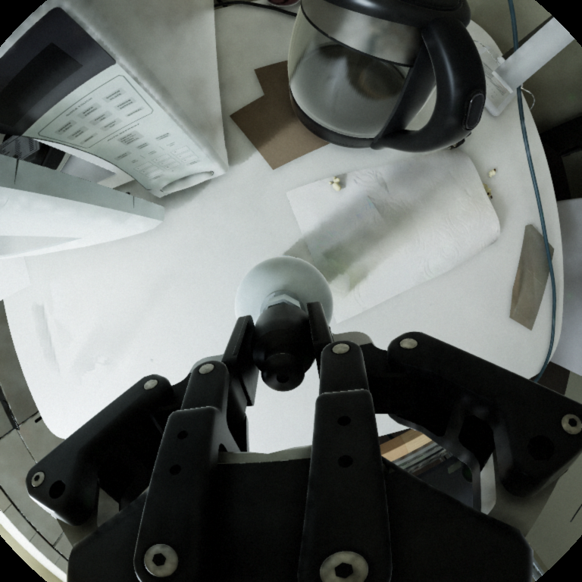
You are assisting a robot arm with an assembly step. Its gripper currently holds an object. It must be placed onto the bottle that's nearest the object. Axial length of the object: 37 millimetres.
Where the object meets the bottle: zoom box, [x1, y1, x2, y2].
[220, 270, 340, 390]
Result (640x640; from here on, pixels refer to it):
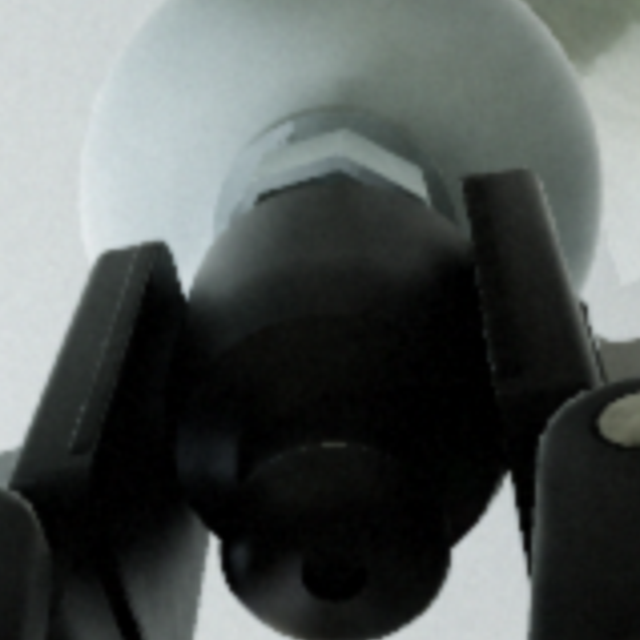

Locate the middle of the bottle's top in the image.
[328, 274]

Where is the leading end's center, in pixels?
[342, 321]

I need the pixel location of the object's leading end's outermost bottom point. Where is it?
[344, 451]

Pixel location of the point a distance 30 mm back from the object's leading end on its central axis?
[336, 518]

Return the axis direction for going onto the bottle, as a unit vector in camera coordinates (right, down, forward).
[0.00, -0.13, 0.99]

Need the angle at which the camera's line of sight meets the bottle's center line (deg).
14 degrees

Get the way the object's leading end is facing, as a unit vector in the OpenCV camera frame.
[-0.01, -0.32, 0.95]

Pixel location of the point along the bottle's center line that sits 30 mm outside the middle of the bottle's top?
[313, 376]

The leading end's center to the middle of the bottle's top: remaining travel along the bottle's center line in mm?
Unclear from nearly end-on: roughly 2 to 16 mm. A look from the side would help.

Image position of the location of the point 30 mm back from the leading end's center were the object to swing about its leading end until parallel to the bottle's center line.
[330, 442]

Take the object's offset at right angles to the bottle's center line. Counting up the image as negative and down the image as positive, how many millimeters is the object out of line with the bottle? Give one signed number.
+2.8 mm

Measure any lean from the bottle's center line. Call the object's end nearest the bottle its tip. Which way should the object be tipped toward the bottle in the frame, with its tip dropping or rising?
dropping
